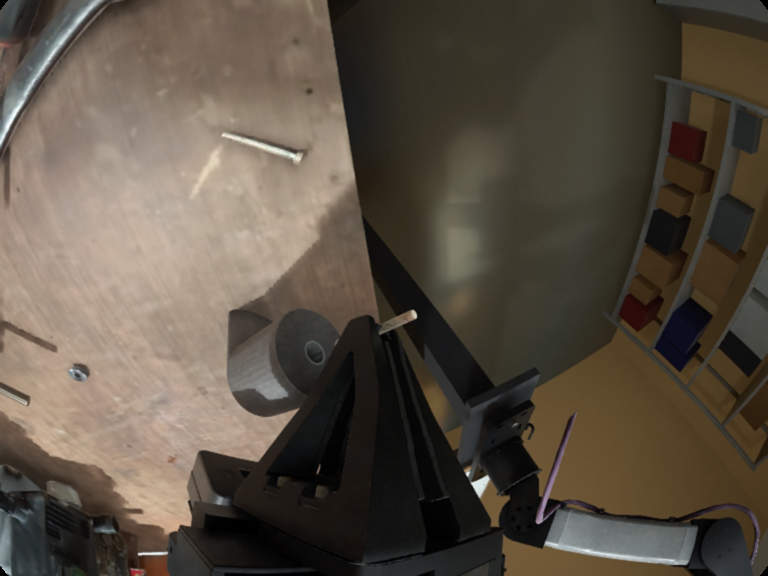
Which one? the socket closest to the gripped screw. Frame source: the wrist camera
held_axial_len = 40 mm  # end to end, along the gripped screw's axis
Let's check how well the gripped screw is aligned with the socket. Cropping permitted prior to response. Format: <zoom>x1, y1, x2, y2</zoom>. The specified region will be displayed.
<zoom>270, 300, 370, 400</zoom>
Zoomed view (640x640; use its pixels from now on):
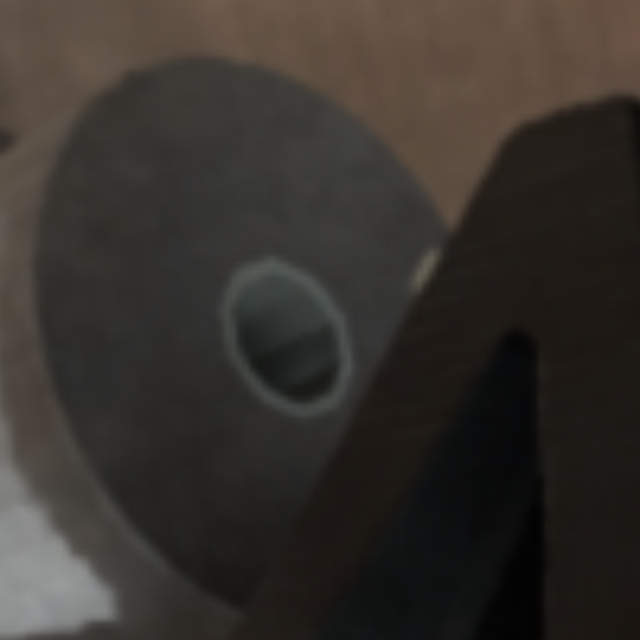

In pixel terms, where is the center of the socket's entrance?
[288, 337]

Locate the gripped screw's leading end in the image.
[451, 300]

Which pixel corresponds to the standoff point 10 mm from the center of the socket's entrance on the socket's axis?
[380, 292]

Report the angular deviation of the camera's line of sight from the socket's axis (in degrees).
45

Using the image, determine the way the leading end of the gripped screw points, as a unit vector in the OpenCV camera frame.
[-0.70, 0.39, 0.60]

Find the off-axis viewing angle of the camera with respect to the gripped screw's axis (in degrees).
42

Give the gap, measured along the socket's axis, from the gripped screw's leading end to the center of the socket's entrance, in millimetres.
17.1

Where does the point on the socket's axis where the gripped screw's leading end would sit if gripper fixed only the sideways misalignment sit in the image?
[450, 257]

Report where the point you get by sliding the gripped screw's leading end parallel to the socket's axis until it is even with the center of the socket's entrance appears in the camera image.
[287, 377]
